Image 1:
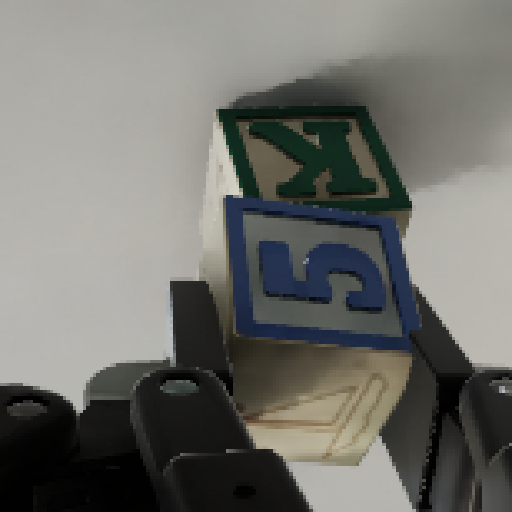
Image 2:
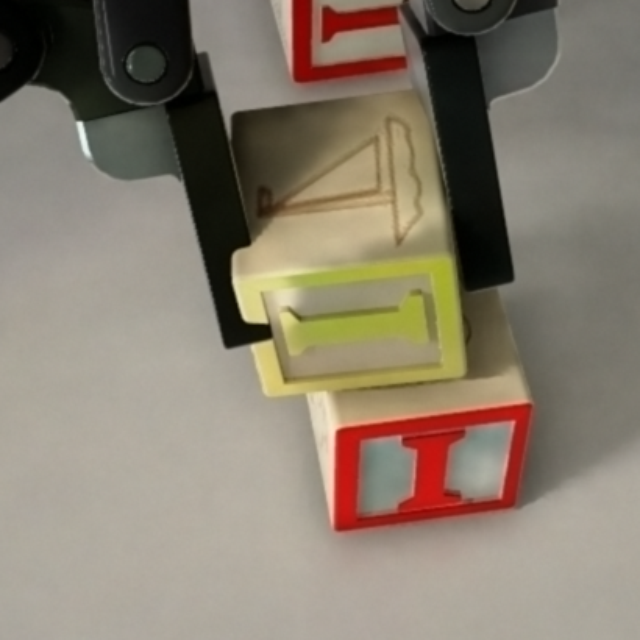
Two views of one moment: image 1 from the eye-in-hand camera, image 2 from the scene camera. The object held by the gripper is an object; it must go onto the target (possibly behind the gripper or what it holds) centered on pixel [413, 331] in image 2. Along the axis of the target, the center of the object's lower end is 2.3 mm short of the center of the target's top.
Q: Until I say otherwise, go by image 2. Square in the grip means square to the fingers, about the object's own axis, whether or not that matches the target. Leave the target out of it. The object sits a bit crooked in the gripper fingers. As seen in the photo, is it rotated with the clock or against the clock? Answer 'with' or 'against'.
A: with

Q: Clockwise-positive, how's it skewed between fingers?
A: +8°

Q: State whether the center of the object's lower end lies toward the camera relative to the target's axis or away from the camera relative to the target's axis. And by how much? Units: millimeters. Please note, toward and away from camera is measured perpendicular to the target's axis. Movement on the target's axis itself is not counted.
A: Away, 3.1 mm

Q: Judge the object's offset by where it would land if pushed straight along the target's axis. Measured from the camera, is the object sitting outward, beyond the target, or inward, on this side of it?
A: Outward

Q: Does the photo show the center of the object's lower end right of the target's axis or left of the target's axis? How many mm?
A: Left, 8.5 mm

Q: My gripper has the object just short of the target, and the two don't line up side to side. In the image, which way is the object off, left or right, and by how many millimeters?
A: Left, 8.5 mm

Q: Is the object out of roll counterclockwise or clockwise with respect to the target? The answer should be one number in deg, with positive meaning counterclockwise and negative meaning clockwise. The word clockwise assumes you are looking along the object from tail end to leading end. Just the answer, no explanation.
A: -7

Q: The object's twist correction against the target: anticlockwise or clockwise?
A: The twist correction is anticlockwise.

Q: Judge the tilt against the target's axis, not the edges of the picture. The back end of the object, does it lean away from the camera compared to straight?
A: No

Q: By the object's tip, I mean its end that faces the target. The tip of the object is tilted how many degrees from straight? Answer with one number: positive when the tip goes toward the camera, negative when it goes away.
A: -2°

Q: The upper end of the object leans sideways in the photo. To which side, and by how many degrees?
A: Left, 7°

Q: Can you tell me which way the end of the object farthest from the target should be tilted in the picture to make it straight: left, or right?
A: Right

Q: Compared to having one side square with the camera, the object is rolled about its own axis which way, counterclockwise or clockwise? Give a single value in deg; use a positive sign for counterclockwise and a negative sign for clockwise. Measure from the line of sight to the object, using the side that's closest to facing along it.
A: -5
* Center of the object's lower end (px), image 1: [285, 268]
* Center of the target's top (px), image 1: [318, 275]
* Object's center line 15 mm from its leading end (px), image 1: [294, 336]
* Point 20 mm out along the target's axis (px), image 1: [348, 363]
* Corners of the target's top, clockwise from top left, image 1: [248, 216], [417, 207], [377, 325], [226, 337]
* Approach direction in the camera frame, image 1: [-0.14, -0.70, 0.70]
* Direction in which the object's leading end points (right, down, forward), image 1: [0.00, -0.71, 0.70]
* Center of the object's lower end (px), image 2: [358, 302]
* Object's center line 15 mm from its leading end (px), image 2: [347, 242]
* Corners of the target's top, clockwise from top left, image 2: [300, 265], [486, 241], [536, 403], [334, 430]
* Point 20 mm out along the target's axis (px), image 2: [420, 246]
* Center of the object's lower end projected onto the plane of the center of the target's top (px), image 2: [358, 312]
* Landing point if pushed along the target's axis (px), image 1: [282, 258]

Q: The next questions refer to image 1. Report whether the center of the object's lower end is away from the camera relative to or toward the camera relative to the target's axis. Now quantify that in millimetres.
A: Toward, 7.4 mm

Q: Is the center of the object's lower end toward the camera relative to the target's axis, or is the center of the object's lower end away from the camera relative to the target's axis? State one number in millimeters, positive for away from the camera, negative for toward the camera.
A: -7.4
